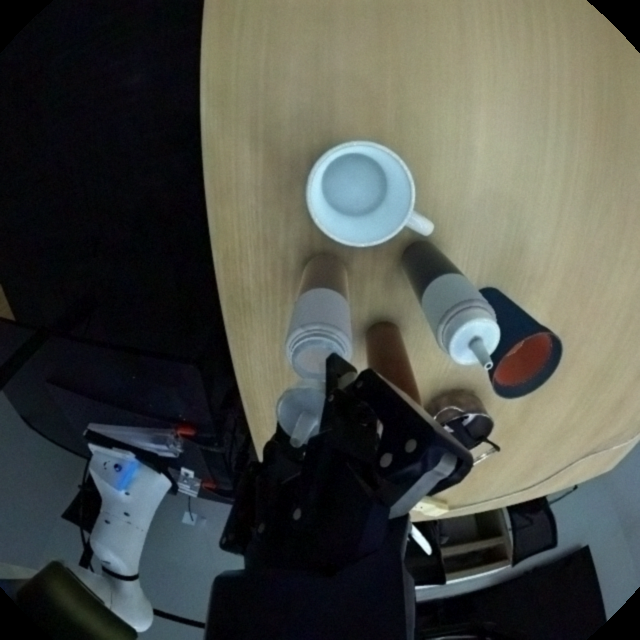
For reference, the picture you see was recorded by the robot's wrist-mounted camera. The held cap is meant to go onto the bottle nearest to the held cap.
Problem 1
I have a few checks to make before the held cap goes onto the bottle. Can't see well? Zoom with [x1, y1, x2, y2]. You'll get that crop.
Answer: [230, 290, 410, 470]
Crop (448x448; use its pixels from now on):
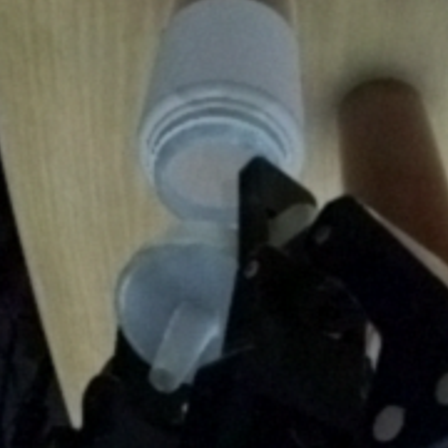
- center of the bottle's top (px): [217, 186]
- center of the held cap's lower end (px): [208, 296]
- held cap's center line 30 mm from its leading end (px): [168, 370]
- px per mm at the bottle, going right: 3.7
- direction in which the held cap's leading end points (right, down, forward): [0.25, -0.24, 0.94]
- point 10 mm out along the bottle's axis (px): [215, 211]
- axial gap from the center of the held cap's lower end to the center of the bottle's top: 35.1 mm
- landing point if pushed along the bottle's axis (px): [216, 197]
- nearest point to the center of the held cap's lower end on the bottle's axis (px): [208, 285]
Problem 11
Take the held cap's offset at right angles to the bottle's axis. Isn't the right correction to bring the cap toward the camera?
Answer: Yes
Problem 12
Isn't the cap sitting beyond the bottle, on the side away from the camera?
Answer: Yes
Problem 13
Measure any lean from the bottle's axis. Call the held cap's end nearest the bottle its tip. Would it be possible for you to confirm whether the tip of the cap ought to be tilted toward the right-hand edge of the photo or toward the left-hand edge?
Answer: It ought to be tilted toward the left-hand edge.
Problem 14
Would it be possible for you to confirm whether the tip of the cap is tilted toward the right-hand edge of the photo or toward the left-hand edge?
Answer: It is tilted toward the right-hand edge.
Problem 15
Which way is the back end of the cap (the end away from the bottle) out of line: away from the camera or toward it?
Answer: Toward it
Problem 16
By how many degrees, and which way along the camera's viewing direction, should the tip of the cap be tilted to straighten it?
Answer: 17° toward the camera
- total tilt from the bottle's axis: 21 degrees
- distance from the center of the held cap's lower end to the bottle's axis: 3.9 mm
